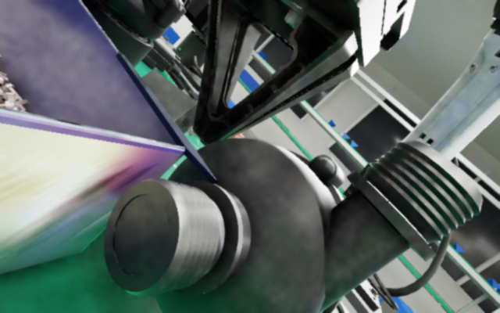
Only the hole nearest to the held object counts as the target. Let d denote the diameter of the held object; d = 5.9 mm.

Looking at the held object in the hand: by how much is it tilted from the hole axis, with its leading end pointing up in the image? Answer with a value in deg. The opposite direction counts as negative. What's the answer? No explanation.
-2.5
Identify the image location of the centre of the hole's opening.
(186, 122)
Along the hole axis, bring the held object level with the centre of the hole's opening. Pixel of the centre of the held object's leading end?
(184, 124)
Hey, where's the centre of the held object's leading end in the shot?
(189, 128)
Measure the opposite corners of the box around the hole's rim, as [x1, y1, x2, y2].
[181, 116, 190, 127]
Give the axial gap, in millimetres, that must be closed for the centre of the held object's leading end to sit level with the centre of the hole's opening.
3.8 mm
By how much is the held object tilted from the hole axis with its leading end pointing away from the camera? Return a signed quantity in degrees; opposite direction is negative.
-2.7
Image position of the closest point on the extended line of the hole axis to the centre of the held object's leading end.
(191, 126)
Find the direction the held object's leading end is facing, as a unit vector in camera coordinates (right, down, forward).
[-0.80, -0.57, 0.19]
